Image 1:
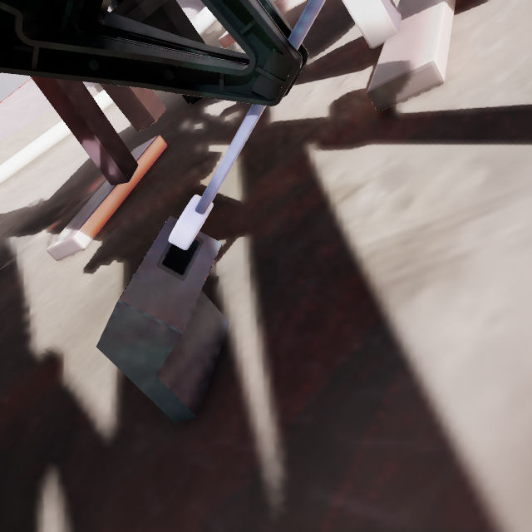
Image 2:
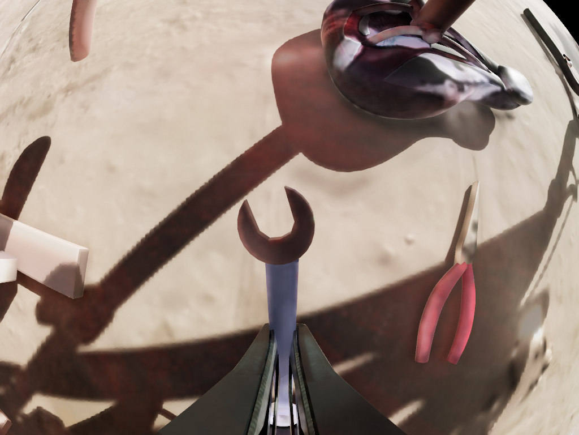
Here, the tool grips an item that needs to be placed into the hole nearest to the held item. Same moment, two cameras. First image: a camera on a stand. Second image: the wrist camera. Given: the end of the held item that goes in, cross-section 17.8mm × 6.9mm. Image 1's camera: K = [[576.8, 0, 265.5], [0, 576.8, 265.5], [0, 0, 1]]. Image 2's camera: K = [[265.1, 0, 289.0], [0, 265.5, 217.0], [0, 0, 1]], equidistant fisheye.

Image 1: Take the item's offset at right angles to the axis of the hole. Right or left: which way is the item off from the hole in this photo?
It's off to the left.
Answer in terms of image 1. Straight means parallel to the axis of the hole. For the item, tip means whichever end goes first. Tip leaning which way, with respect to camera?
Toward the camera.
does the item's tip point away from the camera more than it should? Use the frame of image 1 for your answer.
no
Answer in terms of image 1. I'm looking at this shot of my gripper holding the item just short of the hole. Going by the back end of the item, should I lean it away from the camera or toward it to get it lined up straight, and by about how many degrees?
Toward the camera, 7°
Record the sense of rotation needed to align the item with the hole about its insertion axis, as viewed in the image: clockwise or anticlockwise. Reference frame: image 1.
anticlockwise
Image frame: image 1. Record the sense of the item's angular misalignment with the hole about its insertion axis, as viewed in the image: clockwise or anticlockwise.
clockwise
